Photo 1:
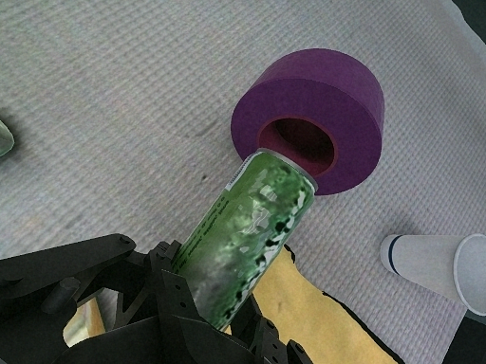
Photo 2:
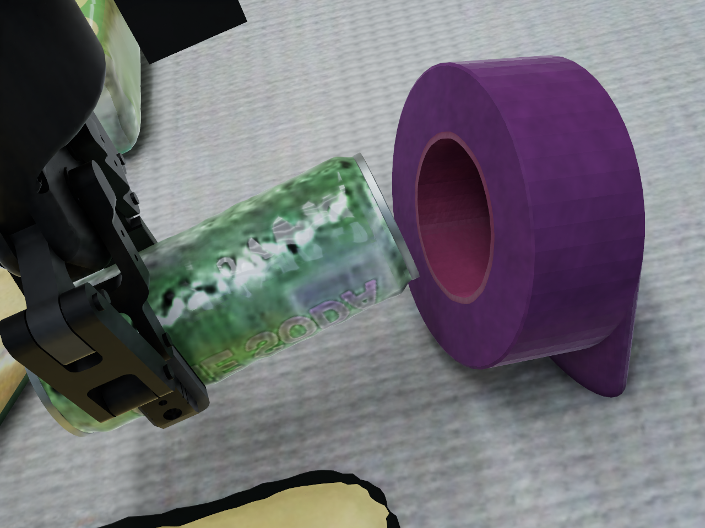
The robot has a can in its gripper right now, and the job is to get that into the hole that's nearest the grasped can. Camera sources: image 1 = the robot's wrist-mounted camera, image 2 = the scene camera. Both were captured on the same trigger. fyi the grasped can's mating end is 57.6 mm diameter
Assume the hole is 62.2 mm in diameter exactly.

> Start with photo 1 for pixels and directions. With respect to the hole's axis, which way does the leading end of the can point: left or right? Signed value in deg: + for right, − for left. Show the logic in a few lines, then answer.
Leading end at (286, 169)
50 mm back along its center line: (246, 225)
If it were straight, that would be at (259, 228)
The difference has a component of 14.6 px left
At about 1.53 px/mm, that's 14.6 / 1.53 = 9.5 mm
Its rear end leans asin(9.5 / 50) = 11° that way, so its leading end points right
=> 11

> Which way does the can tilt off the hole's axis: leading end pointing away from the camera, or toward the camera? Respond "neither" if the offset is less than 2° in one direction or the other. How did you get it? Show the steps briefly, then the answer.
If it were straight, the can would be seen about 50° from end-on
It's seen about 75° from end-on
Its rear end leans 75 - 50 = 25° away from the camera, so its leading end points toward the camera
=> Toward

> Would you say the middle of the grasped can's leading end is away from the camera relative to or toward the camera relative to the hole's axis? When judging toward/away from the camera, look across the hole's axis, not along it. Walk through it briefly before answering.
Photo 1: leading end at (286, 169), hole at (293, 151)
Photo 2: leading end at (390, 214), hole at (451, 218)
Let g be the gap along the axis, d the offset away from photo 1's camera, and s the offset to the right in photo 1
s ≈ 0.6 mm
In photo 1 it looks 14.5 mm out along the axis: 0.7 g + 0.72 d = 14.5
In photo 2 it looks -4.5 mm across the axis (down is positive): 0.92 d + 0.38 s = -4.5
Solving: g = 26.0 mm, d = -5.1 mm
=> Toward
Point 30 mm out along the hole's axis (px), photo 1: (281, 177)
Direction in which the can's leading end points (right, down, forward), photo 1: [0.59, -0.81, 0.08]
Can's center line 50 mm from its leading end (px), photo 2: (270, 272)
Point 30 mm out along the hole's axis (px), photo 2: (379, 228)
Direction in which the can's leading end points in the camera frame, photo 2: [0.90, -0.43, -0.04]
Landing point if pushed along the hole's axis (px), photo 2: (452, 206)
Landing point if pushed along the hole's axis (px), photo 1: (296, 147)
